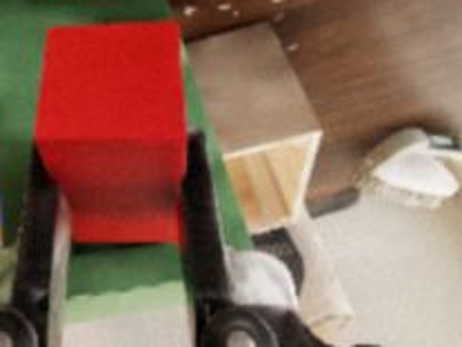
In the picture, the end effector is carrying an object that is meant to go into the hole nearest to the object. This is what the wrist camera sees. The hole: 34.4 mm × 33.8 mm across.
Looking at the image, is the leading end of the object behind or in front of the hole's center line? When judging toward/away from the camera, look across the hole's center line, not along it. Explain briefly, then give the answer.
Leading end at (127, 192), hole at (120, 191)
Gap along the axis ≈ 9.4 mm
Pushed straight in, it lands at (123, 205)
Its miss has a component of 12.2 px toward the viewer
Scale that way ≈ 3.12 px/mm
Offset = 12.2 / 3.12 = 3.9 mm
So: In front
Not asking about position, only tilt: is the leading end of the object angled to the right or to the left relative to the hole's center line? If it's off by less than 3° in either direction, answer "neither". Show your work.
Leading end at (127, 192)
50 mm back along its center line: (114, 99)
If it were straight, that would be at (157, 97)
The difference has a component of 40.5 px to the left
At about 4.65 px/mm, that's 40.5 / 4.65 = 8.7 mm
Its back end leans asin(8.7 / 50) = 10° that way, so its leading end points to the right
So: Right
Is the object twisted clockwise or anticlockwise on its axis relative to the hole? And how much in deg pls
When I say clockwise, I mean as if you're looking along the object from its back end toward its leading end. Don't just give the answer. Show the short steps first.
Across its leading end, its midline runs from (77, 192) to (178, 192)
Matched to the hole, that would run from (77, 202) to (176, 182)
So it's rolled about 12° clockwise
So: 12° clockwise
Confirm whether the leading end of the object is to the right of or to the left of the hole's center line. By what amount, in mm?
2.0 mm right
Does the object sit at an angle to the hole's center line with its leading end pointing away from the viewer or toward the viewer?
Away
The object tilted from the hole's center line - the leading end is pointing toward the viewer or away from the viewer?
Away
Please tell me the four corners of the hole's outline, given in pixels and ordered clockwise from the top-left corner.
(58, 148), (160, 136), (189, 239), (73, 256)
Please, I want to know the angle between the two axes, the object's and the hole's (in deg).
11
